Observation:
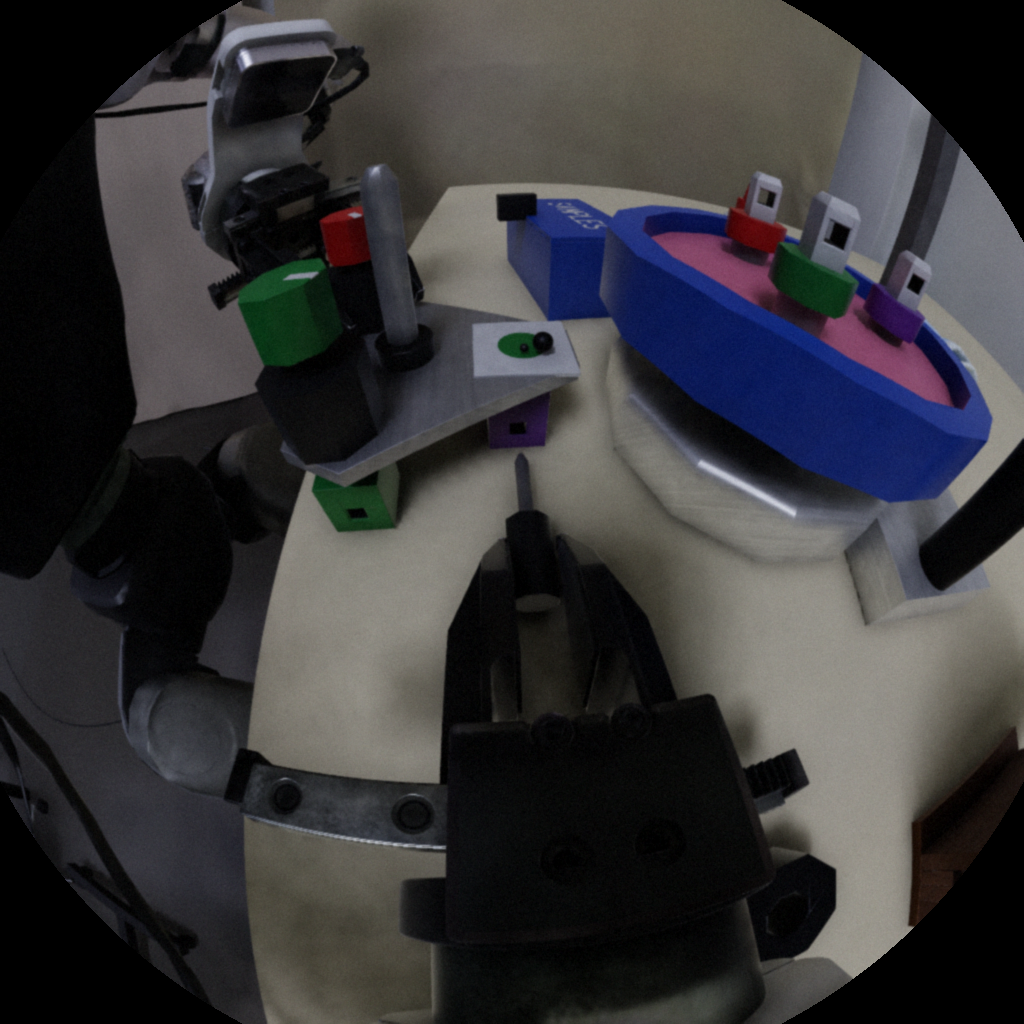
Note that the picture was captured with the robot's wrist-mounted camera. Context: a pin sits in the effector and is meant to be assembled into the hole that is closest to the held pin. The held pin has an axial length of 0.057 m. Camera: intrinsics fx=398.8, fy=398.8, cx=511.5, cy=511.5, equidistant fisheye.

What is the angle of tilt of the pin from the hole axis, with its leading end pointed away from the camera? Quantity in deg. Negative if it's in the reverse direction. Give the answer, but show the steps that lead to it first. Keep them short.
If it were straight, the pin would be seen about 48° from end-on
It's seen about 48° from end-on
Its rear end leans 48 - 48 = 0°
Answer: 0
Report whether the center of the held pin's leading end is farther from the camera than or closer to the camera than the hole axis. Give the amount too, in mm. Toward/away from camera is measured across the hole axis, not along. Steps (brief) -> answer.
Leading end at x=520, y=454, hole at x=518, y=429
Gap along the axis ≈ 10.3 mm
Pushed straight in, it lands at x=517, y=434
Its miss has a component of 4.5 px farther from the camera
Scale that way ≈ 1.86 px/mm
Offset = 4.5 / 1.86 = 2.4 mm
Answer: Farther, 2.4 mm
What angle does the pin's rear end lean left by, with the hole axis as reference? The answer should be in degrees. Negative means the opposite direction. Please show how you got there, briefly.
Leading end at x=520, y=454
50 mm back along its center line: x=533, y=581
If it were straight, that would be at x=537, y=581
The difference has a component of 3.6 px left
At about 3.41 px/mm, that's 3.6 / 3.41 = 1.1 mm
Its rear end leans asin(1.1 / 50) = 1° that way, so its leading end points right
Answer: +1
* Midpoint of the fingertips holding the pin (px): x=530, y=553
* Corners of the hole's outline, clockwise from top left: x=509, y=424, x=526, y=422, x=526, y=434, x=509, y=436
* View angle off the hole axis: 45°
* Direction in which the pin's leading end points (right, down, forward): [-0.06, -0.83, 0.56]
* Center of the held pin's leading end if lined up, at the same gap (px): x=520, y=449
